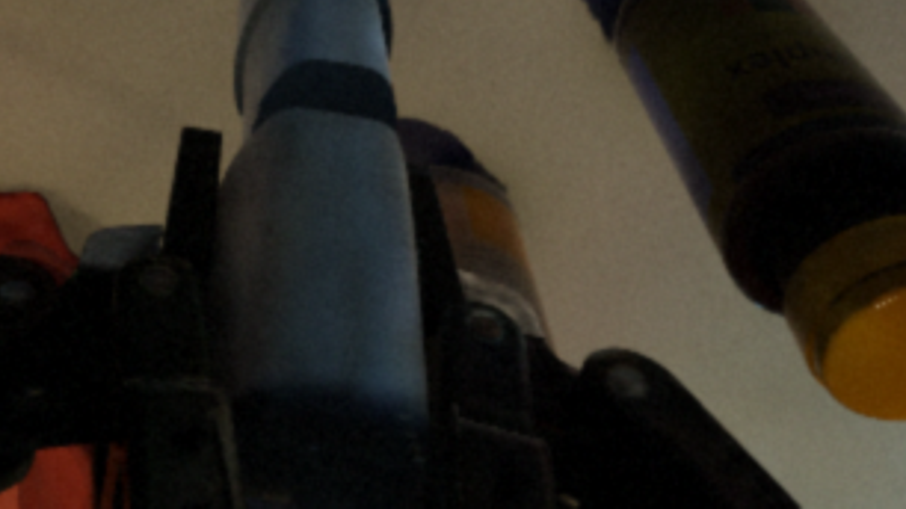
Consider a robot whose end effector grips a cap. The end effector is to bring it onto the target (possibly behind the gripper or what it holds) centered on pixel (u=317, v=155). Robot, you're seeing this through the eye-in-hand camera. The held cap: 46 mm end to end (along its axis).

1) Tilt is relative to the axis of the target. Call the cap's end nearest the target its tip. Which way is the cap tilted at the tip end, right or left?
Right
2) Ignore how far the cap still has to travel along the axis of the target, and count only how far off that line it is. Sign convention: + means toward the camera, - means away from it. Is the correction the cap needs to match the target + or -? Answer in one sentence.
The correction is +.
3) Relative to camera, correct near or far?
Near
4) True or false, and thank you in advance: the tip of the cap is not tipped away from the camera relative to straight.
True
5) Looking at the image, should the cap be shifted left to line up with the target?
No
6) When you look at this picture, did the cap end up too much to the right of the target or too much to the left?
left
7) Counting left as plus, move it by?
-2 mm
